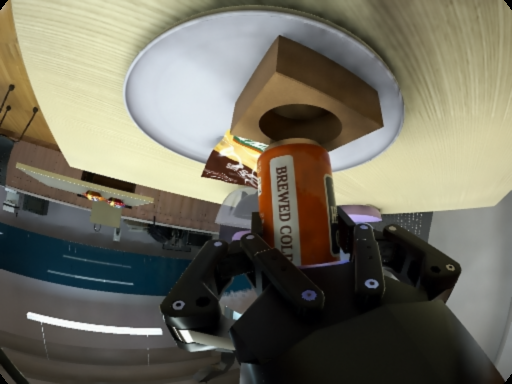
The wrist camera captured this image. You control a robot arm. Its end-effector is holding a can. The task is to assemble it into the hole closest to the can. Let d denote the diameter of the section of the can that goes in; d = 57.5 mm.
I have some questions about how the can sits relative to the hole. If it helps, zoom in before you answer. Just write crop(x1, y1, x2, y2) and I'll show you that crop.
crop(160, 50, 430, 320)
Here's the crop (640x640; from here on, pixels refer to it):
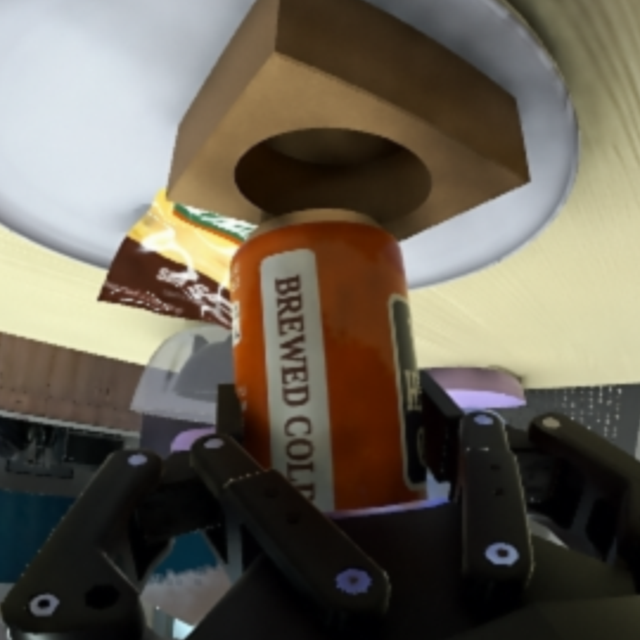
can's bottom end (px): (313, 238)
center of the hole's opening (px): (332, 185)
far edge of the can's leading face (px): (312, 263)
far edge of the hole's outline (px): (329, 227)
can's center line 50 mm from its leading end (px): (327, 386)
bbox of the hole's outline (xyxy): [234, 128, 432, 227]
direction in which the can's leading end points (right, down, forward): [-0.05, -0.97, 0.23]
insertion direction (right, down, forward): [0.11, -0.97, 0.21]
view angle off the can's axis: 66.5°
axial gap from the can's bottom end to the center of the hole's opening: 5.8 mm
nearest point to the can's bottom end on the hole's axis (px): (332, 203)
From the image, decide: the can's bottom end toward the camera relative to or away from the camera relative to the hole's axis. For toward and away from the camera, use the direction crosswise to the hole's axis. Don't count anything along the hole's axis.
away
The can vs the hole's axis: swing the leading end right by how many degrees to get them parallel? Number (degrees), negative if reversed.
9.0
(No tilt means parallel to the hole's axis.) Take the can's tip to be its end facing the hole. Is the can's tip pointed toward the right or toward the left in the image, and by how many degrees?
Toward the left, 9.0°
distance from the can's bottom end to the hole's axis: 27.2 mm
